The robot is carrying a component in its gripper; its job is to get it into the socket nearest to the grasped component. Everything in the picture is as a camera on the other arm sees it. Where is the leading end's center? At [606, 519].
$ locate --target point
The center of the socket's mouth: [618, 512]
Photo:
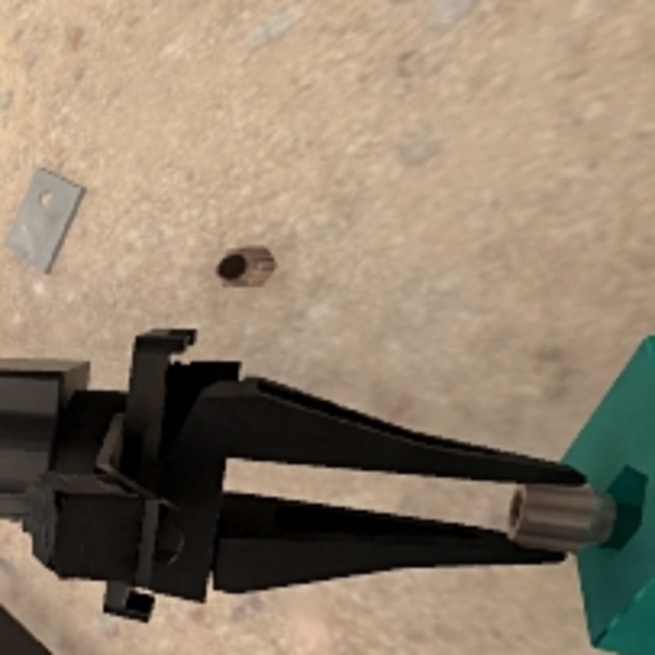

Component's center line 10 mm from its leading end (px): [547, 512]
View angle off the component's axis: 80°
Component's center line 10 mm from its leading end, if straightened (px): [548, 510]
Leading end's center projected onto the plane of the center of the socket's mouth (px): [611, 520]
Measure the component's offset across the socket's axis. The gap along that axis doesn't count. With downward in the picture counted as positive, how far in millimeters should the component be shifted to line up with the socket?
-2.5 mm
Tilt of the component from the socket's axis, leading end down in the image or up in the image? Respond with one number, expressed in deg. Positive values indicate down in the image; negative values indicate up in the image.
-4
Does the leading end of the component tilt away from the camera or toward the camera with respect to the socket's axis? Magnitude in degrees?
5° toward
